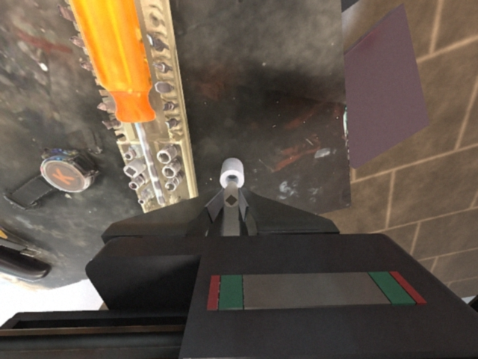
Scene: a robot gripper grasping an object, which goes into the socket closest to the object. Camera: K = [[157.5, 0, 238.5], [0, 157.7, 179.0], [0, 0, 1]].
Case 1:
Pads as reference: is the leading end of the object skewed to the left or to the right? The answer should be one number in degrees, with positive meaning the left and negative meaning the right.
0
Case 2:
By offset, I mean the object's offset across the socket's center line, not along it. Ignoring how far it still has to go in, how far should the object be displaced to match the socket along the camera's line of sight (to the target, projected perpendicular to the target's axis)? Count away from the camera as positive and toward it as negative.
+6.0 mm
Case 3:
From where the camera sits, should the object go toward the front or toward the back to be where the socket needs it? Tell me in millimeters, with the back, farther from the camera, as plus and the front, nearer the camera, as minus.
+6.0 mm
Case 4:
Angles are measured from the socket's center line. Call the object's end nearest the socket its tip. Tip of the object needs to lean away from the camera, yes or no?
No
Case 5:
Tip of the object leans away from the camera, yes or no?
Yes
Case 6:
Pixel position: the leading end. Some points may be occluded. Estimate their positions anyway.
[232, 185]
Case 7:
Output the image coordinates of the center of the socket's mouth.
[231, 180]
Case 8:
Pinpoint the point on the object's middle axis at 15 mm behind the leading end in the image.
[231, 193]
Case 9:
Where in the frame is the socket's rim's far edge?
[231, 186]
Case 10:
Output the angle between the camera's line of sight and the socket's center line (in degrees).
30
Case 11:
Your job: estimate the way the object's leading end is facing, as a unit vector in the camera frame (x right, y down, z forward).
[-0.02, -0.39, 0.92]
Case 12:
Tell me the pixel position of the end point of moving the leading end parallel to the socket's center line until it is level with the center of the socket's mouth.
[232, 175]
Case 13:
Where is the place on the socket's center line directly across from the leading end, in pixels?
[231, 191]
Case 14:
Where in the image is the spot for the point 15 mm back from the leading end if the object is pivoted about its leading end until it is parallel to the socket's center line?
[231, 195]
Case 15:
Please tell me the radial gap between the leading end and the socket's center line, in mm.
6.0
